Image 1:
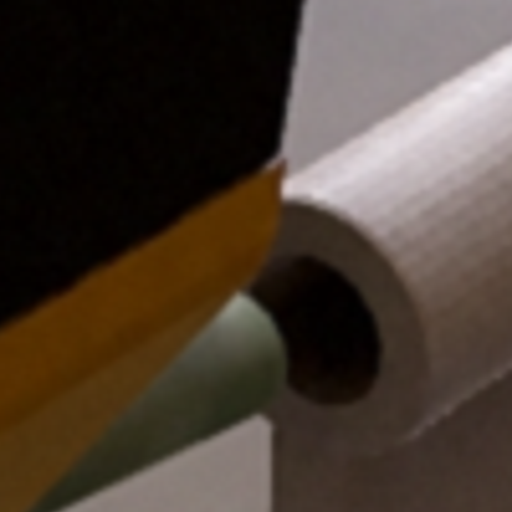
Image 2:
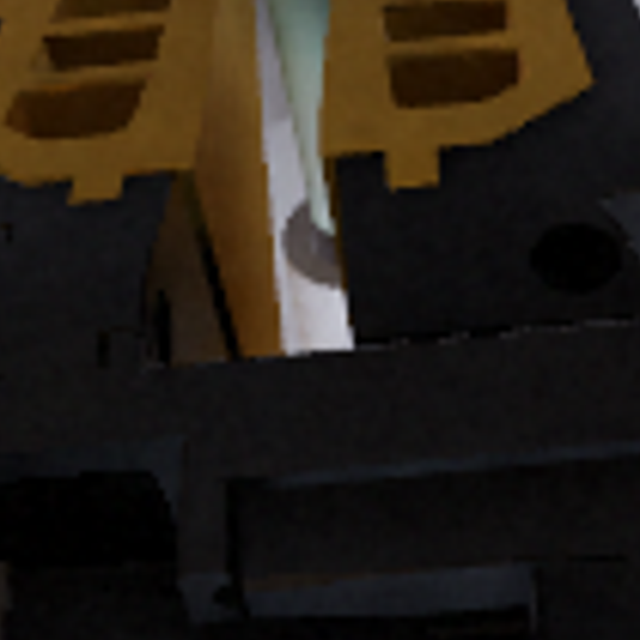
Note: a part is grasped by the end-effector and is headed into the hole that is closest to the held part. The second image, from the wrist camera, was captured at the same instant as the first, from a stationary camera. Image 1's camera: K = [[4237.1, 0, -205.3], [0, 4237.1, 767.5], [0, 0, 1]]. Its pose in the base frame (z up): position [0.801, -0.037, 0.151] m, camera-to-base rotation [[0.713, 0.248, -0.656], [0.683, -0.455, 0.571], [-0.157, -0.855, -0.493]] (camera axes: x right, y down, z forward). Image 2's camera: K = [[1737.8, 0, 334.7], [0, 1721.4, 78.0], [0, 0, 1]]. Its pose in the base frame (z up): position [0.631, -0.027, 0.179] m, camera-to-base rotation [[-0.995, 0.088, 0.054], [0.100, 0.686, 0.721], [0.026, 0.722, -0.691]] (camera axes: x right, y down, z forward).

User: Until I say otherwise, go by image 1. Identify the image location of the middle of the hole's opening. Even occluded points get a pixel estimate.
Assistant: [314, 330]
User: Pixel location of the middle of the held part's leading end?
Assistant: [236, 353]
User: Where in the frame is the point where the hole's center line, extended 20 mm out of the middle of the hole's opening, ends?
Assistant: [111, 462]
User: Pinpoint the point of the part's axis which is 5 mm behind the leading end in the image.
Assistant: [184, 378]
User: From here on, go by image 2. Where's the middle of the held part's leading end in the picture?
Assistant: [342, 207]
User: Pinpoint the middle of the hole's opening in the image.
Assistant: [349, 234]
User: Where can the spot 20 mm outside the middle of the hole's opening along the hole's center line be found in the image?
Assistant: [334, 132]
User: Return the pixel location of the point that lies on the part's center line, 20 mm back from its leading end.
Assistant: [325, 115]
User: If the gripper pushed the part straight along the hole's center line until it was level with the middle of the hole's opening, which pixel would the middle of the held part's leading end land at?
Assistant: [348, 246]
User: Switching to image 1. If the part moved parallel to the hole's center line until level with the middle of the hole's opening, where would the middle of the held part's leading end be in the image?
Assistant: [315, 303]
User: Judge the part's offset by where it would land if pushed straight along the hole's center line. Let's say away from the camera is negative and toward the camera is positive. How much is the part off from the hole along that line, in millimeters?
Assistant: +1.3 mm
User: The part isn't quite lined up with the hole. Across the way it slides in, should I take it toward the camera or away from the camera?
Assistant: away
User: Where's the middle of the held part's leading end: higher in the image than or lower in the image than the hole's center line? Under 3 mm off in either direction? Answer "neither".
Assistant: neither
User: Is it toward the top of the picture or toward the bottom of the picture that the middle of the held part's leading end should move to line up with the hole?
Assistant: down
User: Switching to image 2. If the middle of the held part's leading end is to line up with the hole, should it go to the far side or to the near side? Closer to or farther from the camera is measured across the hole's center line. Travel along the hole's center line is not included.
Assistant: far side
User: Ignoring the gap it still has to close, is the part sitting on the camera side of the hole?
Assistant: Yes
